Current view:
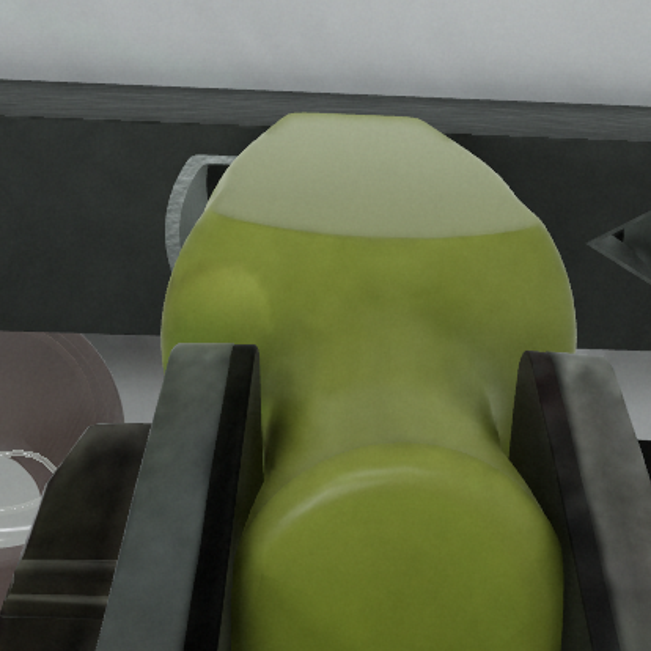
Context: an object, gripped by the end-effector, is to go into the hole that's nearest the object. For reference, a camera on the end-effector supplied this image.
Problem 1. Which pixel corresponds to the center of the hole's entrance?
(291, 233)
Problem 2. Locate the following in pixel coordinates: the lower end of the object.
(351, 172)
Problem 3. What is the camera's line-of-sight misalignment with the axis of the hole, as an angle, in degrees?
17
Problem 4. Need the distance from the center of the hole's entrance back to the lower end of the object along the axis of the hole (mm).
2.1
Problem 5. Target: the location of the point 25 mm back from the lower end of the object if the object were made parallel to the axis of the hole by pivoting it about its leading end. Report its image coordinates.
(355, 207)
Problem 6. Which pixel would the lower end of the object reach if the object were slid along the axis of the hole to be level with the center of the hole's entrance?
(351, 170)
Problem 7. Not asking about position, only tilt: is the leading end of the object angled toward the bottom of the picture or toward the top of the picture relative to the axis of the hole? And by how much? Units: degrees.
0°
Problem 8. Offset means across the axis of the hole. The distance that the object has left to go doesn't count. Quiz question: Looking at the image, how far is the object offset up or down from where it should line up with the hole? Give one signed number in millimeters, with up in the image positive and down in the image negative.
+12.2 mm
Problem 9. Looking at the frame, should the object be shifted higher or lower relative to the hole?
Lower
